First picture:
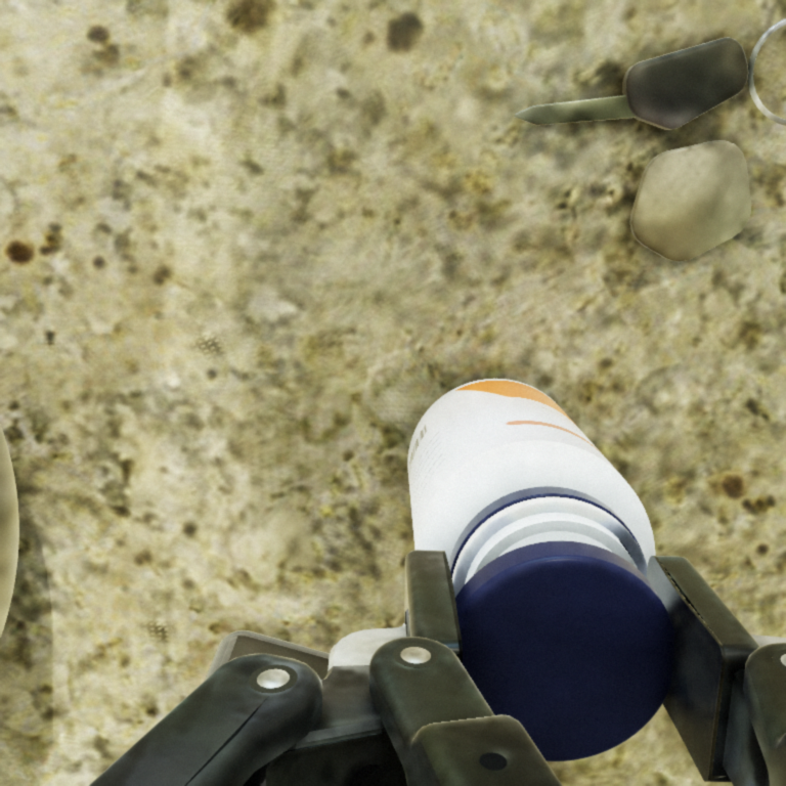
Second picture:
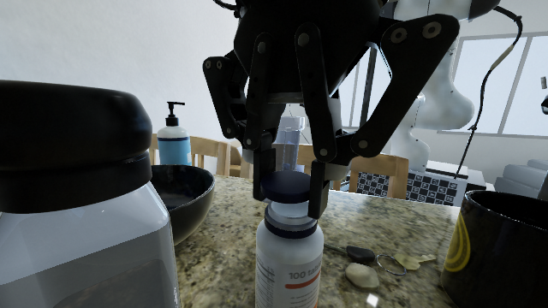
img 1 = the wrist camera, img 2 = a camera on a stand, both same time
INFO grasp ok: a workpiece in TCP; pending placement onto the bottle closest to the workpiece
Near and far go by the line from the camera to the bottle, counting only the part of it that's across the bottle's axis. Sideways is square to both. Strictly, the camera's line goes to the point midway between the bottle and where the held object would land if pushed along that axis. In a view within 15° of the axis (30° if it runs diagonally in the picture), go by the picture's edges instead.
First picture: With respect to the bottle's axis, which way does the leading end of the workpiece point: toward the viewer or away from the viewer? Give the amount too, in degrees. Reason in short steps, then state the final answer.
If it were straight, the workpiece would be seen about 28° from end-on
It's seen about 33° from end-on
Its rear end leans 33 - 28 = 5° away from the viewer, so its leading end points toward the viewer
Answer: toward, 5°

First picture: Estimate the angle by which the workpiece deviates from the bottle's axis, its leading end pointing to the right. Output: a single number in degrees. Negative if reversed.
2

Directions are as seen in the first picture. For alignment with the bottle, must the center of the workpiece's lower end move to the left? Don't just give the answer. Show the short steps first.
Leading end at x=554, y=643, bottle at x=555, y=605
Gap along the axis ≈ 13.0 mm
Pushed straight on, it lands at x=541, y=611
Its miss has a component of 15.0 px to the left
Scale that way ≈ 5.43 px/mm
Offset = 15.0 / 5.43 = 2.8 mm
Answer: no
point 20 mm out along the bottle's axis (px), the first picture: x=578, y=657
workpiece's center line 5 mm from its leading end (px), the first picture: x=559, y=659
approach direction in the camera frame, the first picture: [-0.01, -0.19, 0.98]
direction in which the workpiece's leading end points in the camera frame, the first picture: [-0.01, -0.27, 0.96]
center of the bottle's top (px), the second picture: x=291, y=205
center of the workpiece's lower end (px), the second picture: x=288, y=188
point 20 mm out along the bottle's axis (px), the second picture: x=292, y=179
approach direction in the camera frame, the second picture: [-0.03, 0.97, 0.23]
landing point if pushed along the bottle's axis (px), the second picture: x=287, y=205

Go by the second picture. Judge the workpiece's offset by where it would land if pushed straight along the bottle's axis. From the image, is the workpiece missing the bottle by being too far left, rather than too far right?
Yes

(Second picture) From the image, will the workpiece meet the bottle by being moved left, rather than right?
No
